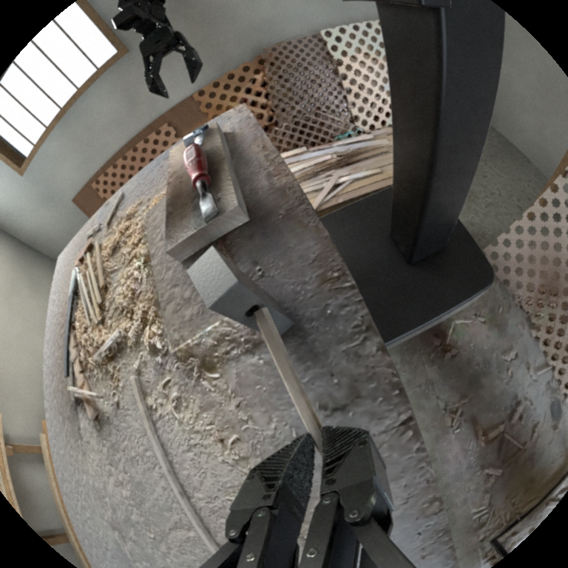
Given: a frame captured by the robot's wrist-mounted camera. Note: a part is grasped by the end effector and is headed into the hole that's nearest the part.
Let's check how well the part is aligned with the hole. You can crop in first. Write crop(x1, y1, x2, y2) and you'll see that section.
crop(200, 280, 300, 380)
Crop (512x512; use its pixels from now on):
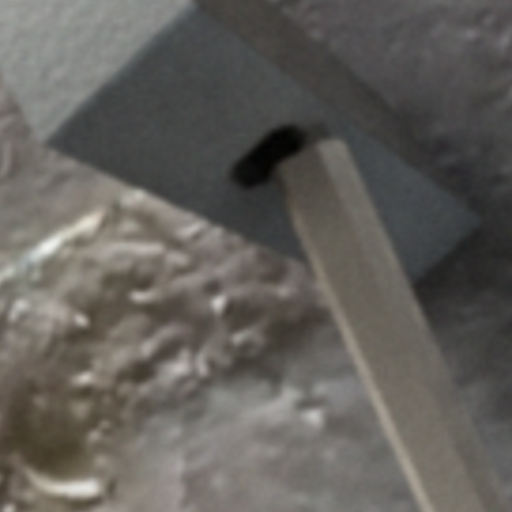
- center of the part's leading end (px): (307, 157)
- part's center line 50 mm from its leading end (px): (457, 486)
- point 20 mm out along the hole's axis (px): (348, 262)
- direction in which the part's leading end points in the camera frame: [-0.42, -0.85, 0.31]
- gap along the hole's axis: 3 mm
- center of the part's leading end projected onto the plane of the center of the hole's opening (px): (297, 144)
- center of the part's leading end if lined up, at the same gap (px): (279, 170)

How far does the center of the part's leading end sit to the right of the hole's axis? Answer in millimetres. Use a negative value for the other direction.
4

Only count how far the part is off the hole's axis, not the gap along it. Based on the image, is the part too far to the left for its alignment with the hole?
No

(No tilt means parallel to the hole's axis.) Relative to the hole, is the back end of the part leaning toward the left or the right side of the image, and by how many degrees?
Toward the left side, 13 degrees

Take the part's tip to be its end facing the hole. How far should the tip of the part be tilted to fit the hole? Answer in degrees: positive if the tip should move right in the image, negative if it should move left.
-13°

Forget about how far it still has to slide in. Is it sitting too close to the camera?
No

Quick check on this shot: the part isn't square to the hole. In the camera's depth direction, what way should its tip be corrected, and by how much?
Away from the camera, 13°

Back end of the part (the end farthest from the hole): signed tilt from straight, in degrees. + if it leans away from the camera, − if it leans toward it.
13°
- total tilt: 18°
